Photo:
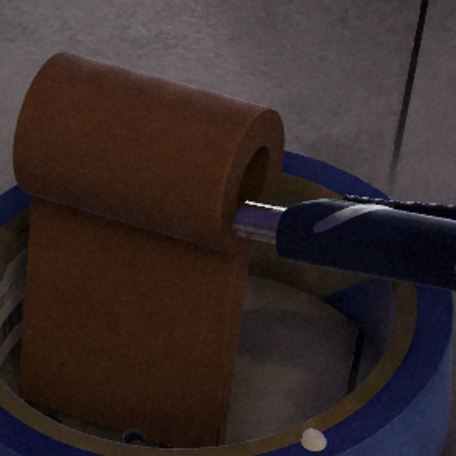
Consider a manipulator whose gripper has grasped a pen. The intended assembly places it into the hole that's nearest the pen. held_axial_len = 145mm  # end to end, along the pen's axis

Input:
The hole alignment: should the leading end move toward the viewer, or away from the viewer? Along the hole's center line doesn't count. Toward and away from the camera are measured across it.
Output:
away
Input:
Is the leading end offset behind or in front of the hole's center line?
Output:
in front
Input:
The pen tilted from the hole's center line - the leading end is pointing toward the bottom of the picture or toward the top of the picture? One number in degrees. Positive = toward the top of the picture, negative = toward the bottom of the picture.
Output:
-5
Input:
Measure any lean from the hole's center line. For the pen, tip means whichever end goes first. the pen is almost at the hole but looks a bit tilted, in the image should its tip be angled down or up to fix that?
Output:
its tip should be angled up.
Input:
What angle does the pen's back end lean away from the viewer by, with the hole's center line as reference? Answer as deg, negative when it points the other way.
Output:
-6
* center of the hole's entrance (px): (253, 181)
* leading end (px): (237, 217)
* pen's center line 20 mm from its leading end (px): (343, 236)
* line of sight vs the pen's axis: 64°
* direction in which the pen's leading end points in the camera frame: [-0.88, -0.16, 0.45]
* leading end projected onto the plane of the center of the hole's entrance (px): (226, 214)
